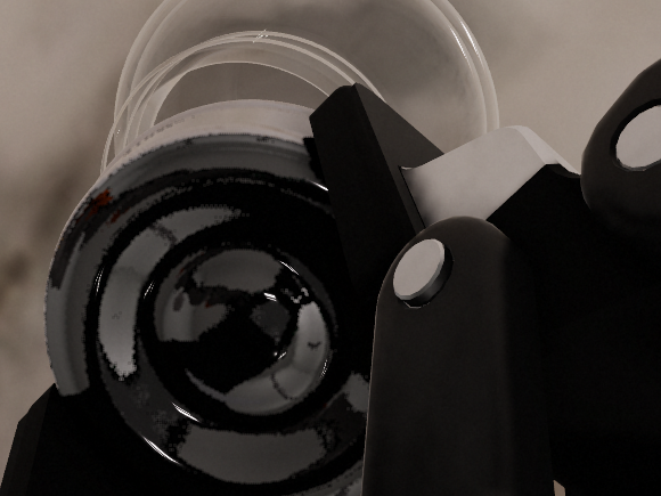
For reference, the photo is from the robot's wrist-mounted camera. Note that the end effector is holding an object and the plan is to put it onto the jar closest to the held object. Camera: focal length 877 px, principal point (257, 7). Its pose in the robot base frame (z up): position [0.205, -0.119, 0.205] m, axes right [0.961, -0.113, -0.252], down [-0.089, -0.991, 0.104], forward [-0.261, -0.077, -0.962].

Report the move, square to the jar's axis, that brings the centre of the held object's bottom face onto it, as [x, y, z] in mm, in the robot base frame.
[-5.4, 7.8, 0.0]

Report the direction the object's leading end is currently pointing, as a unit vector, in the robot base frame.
[-0.11, 0.02, -0.99]

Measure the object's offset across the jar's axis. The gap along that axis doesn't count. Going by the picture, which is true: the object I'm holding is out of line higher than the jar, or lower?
lower

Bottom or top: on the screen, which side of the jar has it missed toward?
bottom

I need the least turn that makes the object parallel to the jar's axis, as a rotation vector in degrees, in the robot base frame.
[-1, -6, 0]

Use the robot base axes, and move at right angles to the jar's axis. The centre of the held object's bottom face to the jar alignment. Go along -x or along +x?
-x

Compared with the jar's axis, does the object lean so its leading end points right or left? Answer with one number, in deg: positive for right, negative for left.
-6.4

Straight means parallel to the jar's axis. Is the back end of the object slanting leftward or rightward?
It slants rightward.

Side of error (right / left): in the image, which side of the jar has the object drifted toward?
Right
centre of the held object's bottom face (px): (257, 289)
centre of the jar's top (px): (241, 201)
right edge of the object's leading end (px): (456, 301)
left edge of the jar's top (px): (96, 189)
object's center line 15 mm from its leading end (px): (240, 342)
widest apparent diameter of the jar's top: 314 px
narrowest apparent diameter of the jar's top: 284 px
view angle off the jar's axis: 24.1 deg
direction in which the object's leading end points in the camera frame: [0.14, -0.11, 0.98]
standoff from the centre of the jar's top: 13.9 mm
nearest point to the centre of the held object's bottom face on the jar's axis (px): (213, 234)
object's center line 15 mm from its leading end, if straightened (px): (226, 340)
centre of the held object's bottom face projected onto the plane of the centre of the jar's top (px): (281, 251)
